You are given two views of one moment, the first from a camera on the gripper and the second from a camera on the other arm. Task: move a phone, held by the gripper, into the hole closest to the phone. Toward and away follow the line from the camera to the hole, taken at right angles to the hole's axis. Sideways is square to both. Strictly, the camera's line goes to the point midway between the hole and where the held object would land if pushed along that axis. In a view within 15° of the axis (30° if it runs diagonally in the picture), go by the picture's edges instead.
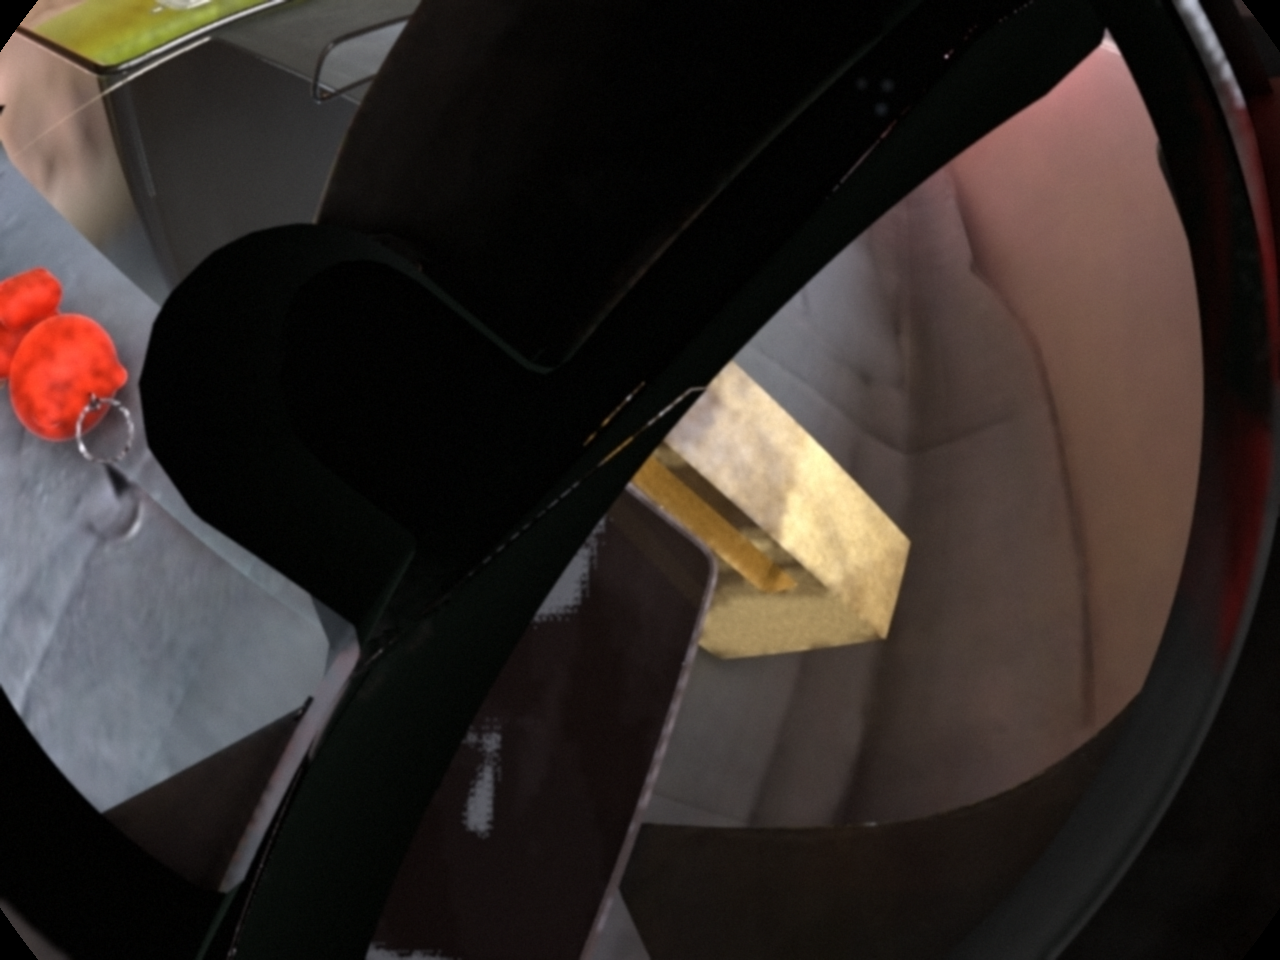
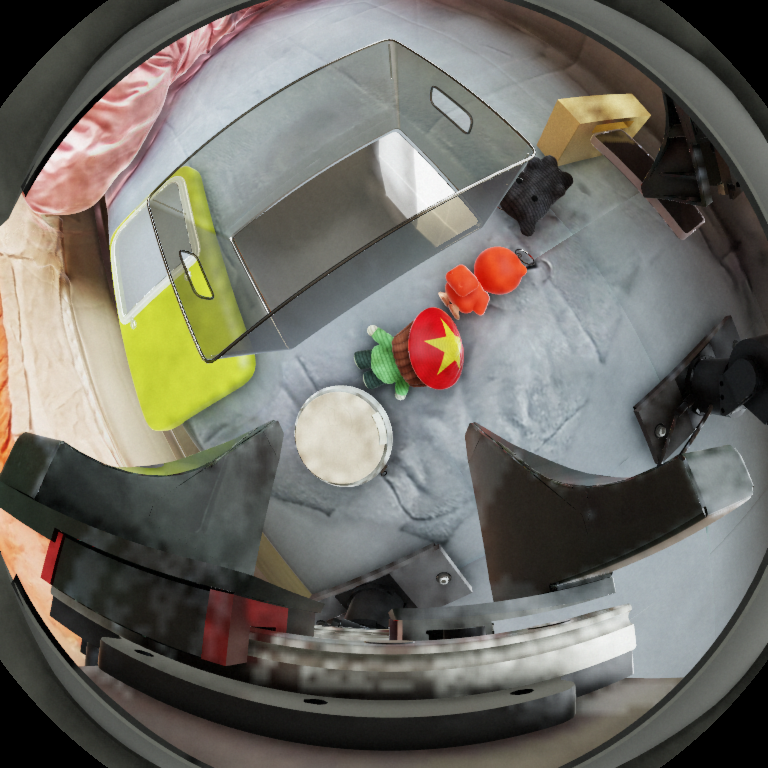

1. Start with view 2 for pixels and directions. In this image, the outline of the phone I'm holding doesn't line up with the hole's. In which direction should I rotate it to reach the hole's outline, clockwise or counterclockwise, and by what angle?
Counterclockwise, 6°.

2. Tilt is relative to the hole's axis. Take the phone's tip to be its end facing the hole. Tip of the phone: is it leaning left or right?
Left.
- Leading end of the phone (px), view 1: (623,490)
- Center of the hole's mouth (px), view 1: (690,511)
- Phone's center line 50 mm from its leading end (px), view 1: (545,663)
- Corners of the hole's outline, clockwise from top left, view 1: (597,409), (799,585), (765,594), (575,433)
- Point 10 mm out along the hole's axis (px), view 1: (673,540)
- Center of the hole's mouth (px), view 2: (613,126)
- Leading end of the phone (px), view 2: (604,133)
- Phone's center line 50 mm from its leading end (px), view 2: (638,164)
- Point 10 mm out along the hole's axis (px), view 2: (619,132)
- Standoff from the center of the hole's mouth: 0.0043 m
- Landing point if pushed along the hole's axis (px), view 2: (602,130)
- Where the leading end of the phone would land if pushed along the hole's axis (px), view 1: (631,478)
